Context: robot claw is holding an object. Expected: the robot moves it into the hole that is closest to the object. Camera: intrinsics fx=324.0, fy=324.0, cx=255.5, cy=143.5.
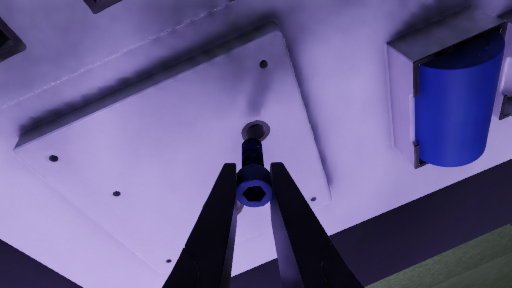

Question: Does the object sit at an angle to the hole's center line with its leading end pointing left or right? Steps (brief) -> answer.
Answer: Leading end at [251, 145]
20 mm back along its center line: [252, 177]
If it were straight, that would be at [264, 180]
The difference has a component of 10.4 px left
At about 2.85 px/mm, that's 10.4 / 2.85 = 3.6 mm
Its back end leans asin(3.6 / 20) = 10° that way, so its leading end points right
Answer: right
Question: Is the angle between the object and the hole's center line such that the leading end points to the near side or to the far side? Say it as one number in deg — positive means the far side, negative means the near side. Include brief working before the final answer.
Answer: Leading end at [251, 145]
20 mm back along its center line: [252, 177]
If it were straight, that would be at [264, 180]
The difference has a component of 5.6 px to the near side
At about 1.97 px/mm, that's 5.6 / 1.97 = 2.8 mm
Its back end leans asin(2.8 / 20) = 8° that way, so its leading end points to the far side
Answer: +8
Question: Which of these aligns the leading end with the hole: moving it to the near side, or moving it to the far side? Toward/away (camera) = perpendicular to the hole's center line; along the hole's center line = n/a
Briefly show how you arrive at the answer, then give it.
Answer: Leading end at [251, 145], hole at [255, 132]
Gap along the axis ≈ 13.6 mm
Pushed straight in, it lands at [244, 126]
Its miss has a component of 9.6 px to the near side
Scale that way ≈ 1.81 px/mm
Offset = 9.6 / 1.81 = 5.3 mm
Answer: far side
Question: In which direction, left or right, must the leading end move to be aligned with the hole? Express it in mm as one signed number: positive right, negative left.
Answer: +3.6
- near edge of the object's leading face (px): [248, 137]
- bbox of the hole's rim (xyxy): [246, 124, 265, 140]
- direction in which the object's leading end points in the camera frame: [-0.02, -0.56, 0.83]
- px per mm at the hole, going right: 2.3
